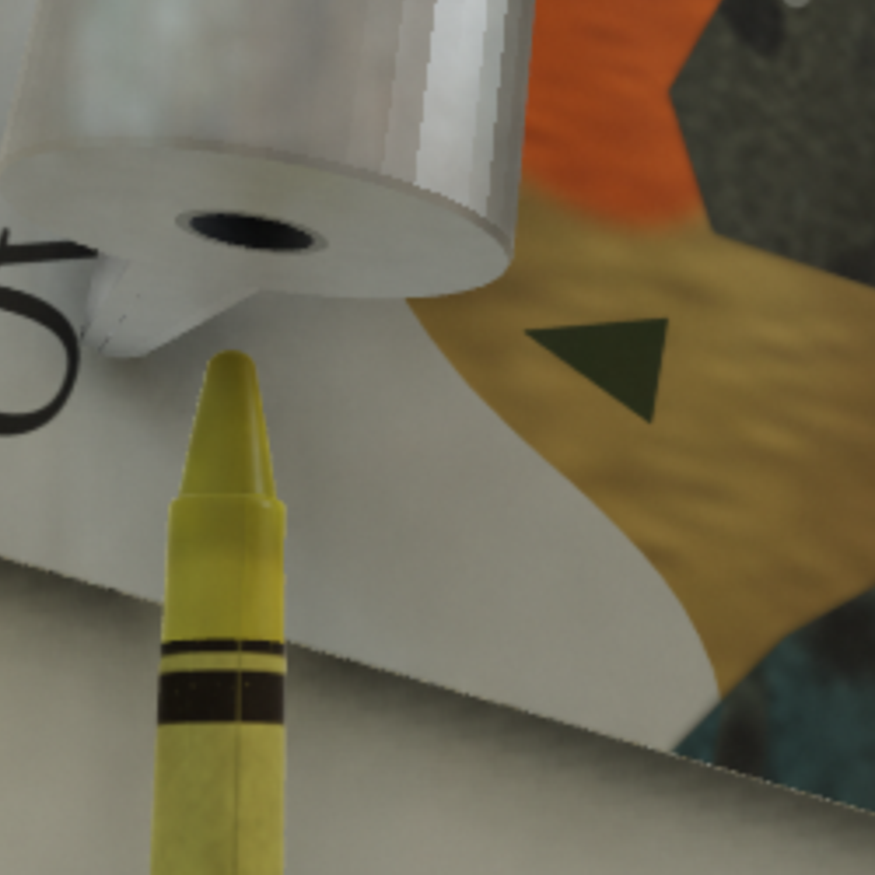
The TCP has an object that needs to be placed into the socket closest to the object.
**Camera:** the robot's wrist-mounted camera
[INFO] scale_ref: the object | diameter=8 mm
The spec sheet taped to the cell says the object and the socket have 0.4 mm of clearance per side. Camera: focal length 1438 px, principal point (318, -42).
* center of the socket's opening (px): (251, 232)
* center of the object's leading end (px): (231, 350)
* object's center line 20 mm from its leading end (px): (222, 665)
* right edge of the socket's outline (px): (313, 243)
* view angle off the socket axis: 76°
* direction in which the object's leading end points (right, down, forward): [0.00, -0.86, 0.51]
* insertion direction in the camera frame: [0.14, -0.89, 0.42]
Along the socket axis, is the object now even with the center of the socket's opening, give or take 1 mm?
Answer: no
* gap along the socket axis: 0.0075 m
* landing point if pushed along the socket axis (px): (248, 247)
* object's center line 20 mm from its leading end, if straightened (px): (179, 662)
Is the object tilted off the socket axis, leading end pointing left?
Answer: yes
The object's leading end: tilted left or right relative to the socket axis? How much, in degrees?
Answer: left, 8°
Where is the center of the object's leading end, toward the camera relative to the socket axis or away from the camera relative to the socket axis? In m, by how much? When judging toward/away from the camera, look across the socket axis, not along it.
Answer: away, 0.0043 m
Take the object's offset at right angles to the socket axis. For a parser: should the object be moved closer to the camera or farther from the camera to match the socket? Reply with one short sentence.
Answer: It should be moved closer to the camera.
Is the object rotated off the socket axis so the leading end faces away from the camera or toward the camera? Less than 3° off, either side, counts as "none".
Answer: away
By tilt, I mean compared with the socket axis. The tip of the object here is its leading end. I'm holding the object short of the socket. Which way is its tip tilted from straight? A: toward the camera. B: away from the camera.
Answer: B
